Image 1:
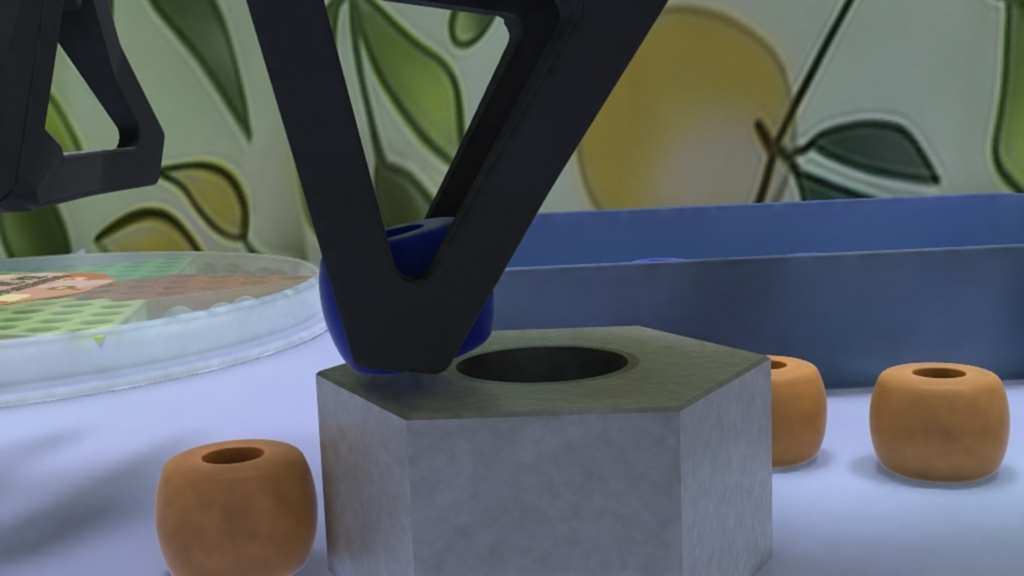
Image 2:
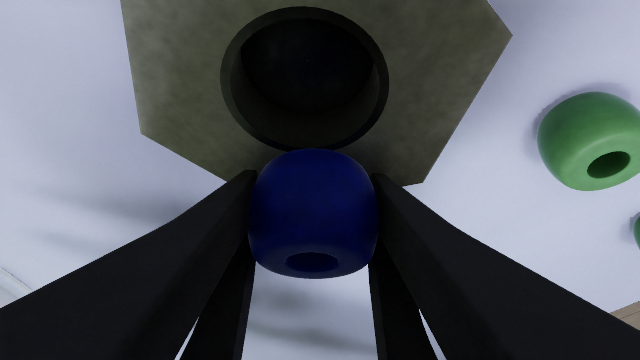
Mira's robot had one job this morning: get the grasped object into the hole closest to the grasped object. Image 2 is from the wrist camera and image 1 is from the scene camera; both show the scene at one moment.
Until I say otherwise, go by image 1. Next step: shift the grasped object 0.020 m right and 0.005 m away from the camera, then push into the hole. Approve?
No. Tilt the grasped object's rear end 11.1° right and 2.1° away from the camera, pivoting on its leading end. Then make that move, and push it straight in.
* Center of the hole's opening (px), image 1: (541, 363)
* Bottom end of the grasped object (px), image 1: (422, 354)
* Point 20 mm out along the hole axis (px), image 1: (537, 248)
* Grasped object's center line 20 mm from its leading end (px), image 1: (393, 239)
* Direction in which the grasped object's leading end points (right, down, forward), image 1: [0.23, 0.96, 0.18]
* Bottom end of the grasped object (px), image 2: (314, 176)
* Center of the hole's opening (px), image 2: (304, 91)
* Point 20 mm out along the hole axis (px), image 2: (299, 159)
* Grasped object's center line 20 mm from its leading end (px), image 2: (312, 257)
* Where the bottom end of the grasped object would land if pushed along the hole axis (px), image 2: (314, 166)
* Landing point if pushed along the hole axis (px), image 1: (423, 375)

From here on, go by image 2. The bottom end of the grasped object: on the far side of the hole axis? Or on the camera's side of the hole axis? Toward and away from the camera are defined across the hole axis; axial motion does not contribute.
Far side

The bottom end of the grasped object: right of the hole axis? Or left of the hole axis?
Right

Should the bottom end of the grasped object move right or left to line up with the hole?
Left
